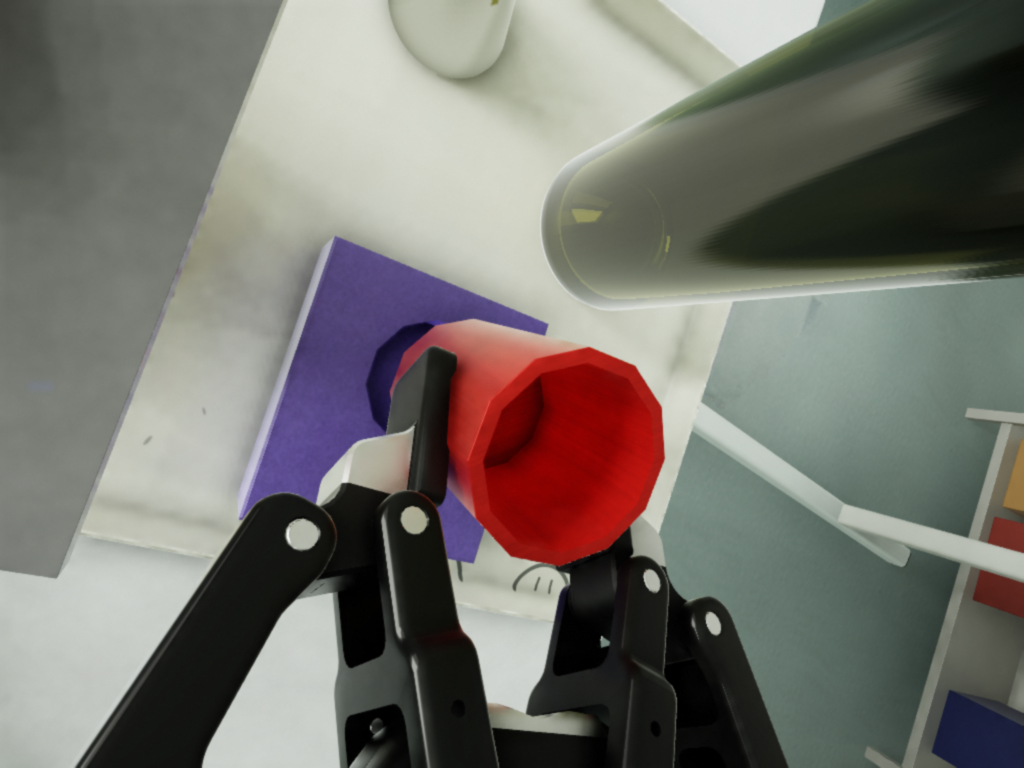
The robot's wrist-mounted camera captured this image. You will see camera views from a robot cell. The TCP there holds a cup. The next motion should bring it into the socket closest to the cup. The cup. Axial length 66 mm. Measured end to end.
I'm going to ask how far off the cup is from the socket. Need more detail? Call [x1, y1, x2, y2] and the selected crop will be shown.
[290, 250, 620, 580]
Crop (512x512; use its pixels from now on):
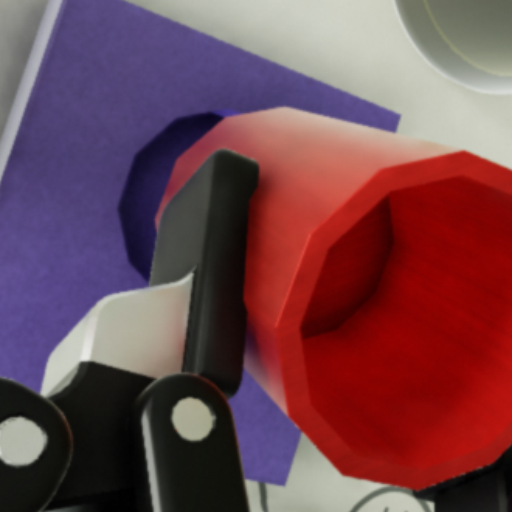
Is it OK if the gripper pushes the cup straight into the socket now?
No. Swing the cup's rear end 6° toward the top of the picture, pivoting on its leading end. Then guide it straight in.
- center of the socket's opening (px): (221, 212)
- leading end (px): (271, 224)
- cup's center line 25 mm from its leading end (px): (320, 253)
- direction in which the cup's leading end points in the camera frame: [-0.40, -0.18, 0.90]
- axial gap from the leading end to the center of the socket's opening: 31 mm
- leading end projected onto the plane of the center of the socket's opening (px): (222, 211)
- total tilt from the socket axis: 6°
